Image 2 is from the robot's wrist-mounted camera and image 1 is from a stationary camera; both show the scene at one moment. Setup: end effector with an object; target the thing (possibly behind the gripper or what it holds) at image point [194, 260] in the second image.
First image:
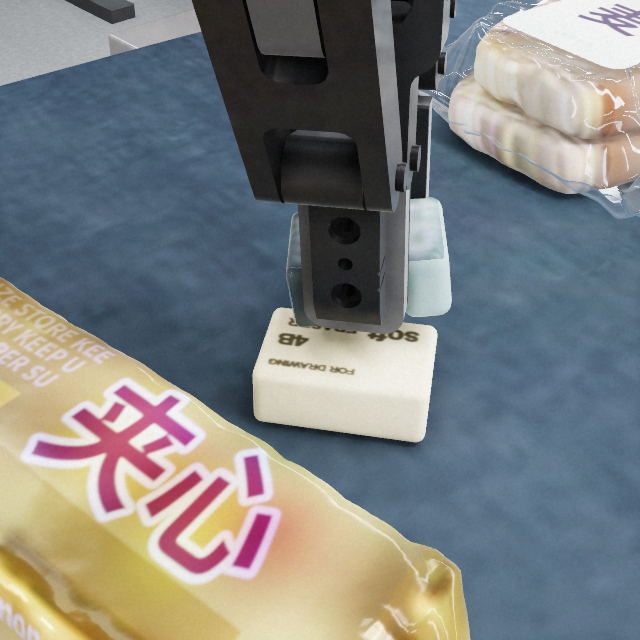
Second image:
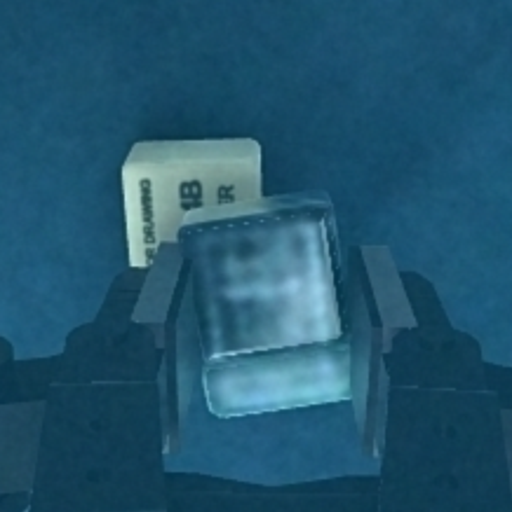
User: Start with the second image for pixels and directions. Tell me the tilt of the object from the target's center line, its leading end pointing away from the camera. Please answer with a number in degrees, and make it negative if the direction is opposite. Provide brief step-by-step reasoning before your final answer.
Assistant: Leading end at (271, 288)
10 mm back along its center line: (270, 305)
If it were straight, that would be at (271, 313)
The difference has a component of 7.6 px toward the camera
At about 4.99 px/mm, that's 7.6 / 4.99 = 1.5 mm
Its rear end leans asin(1.5 / 10) = 9° that way, so its leading end points away from the camera
Answer: 9

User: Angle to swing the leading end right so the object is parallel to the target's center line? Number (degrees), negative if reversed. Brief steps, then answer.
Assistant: Leading end at (271, 288)
10 mm back along its center line: (270, 305)
If it were straight, that would be at (271, 313)
The difference has a component of 1.3 px left
At about 5.66 px/mm, that's 1.3 / 5.66 = 0.2 mm
Its rear end leans asin(0.2 / 10) = 1° that way, so its leading end points right
Answer: -1

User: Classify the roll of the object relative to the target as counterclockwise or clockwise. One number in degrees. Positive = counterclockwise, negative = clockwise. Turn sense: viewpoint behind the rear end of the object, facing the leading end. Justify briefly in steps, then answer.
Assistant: Across its leading end, its midline runs from (200, 299) to (342, 277)
Matched to the target, that would run from (198, 289) to (343, 286)
So it's rolled about 8° counterclockwise
Answer: 8

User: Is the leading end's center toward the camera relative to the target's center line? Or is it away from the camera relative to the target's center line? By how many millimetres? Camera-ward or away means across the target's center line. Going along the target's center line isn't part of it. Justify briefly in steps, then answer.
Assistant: The second image: leading end at (271, 288), target at (194, 260)
The first image: leading end at (371, 290), target at (347, 346)
Let g be the gap along the axis, d the offset away from the second image's camera, and s the offset to the right in the second image
s ≈ 14.8 mm
In the second image it looks 2.7 mm out along the axis: 0.42 g + 0.9 d - 0.09 s = 2.7
In the first image it looks 13.7 mm out along the axis: 0.77 g - 0.15 d + 0.62 s = 13.7
Solving: g = 6.2 mm, d = 1.6 mm
Answer: 1.6 mm away
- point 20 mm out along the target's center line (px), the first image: (351, 276)
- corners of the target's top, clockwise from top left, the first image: (275, 303), (437, 323), (428, 395), (251, 371)
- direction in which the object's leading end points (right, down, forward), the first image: [0.13, 0.79, 0.60]
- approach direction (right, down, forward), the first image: [-0.02, 0.78, 0.62]
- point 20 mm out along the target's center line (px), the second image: (186, 308)
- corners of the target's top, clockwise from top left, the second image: (121, 165), (258, 161), (264, 347), (138, 349)
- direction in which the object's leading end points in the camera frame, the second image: [0.01, -0.18, 0.98]
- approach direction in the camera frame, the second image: [0.00, -0.33, 0.94]
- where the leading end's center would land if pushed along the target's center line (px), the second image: (270, 274)
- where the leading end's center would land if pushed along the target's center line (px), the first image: (370, 310)
